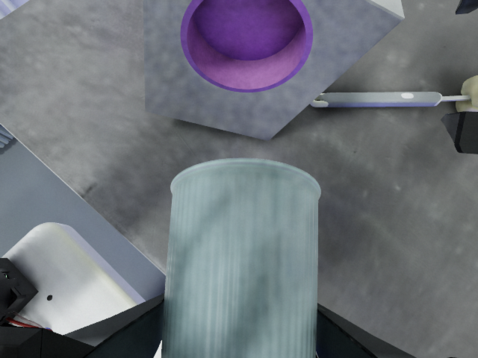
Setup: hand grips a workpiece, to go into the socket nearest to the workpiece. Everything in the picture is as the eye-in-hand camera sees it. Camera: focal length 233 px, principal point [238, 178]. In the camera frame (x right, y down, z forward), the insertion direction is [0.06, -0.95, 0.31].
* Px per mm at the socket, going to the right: 1.4
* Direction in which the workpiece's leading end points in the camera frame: [0.05, -0.90, 0.44]
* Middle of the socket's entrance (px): [245, 49]

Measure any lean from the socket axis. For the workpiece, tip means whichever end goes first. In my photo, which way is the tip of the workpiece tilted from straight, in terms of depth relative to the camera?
Away from the camera
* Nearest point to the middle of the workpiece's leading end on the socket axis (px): [235, 194]
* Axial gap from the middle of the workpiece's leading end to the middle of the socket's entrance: 108 mm
